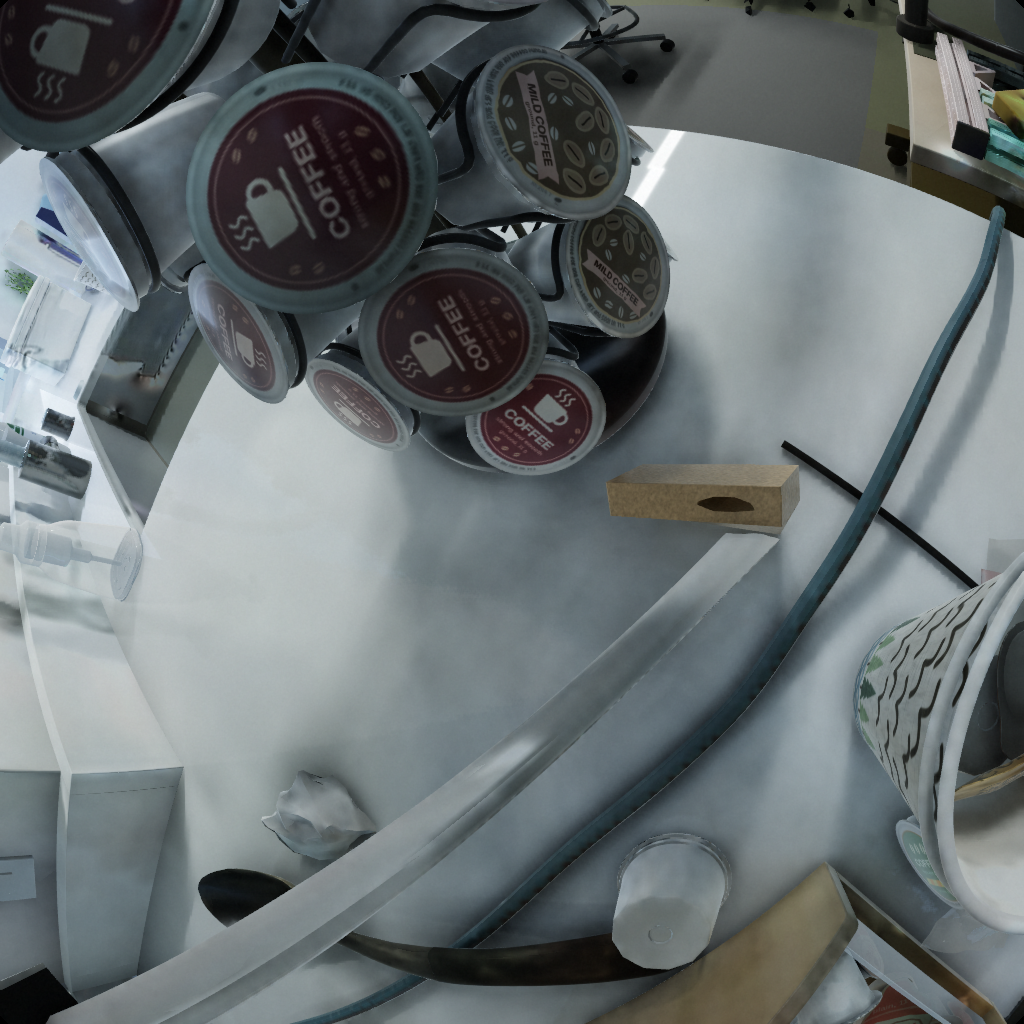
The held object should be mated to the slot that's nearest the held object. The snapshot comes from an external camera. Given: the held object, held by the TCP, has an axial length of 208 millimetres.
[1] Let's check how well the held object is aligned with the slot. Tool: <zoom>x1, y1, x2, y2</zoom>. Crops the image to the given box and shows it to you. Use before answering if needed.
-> <zoom>650, 430, 870, 650</zoom>
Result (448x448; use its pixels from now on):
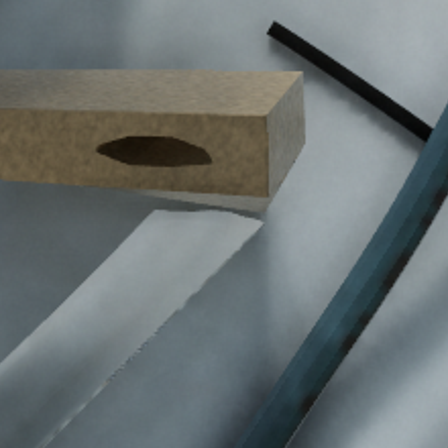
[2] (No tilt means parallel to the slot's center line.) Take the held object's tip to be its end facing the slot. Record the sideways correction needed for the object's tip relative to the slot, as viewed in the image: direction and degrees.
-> Right, 3°
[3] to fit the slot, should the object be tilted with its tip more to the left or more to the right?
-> right
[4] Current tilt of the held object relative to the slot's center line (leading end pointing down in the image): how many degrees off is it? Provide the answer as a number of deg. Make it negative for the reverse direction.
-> 3
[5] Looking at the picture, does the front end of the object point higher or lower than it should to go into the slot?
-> lower
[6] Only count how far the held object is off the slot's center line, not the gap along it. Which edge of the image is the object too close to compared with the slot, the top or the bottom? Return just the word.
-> bottom
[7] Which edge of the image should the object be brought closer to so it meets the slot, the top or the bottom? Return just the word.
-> top
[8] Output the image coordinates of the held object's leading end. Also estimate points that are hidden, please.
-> [209, 213]
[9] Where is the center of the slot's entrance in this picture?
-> [152, 151]
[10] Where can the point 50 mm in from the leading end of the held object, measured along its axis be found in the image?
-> [82, 380]
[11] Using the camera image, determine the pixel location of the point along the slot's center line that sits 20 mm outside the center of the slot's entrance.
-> [98, 199]
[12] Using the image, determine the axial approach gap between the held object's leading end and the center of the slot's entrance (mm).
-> 2.3 mm
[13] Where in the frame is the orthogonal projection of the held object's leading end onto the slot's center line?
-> [147, 156]
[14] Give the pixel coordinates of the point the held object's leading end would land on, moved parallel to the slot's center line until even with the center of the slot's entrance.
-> [214, 207]
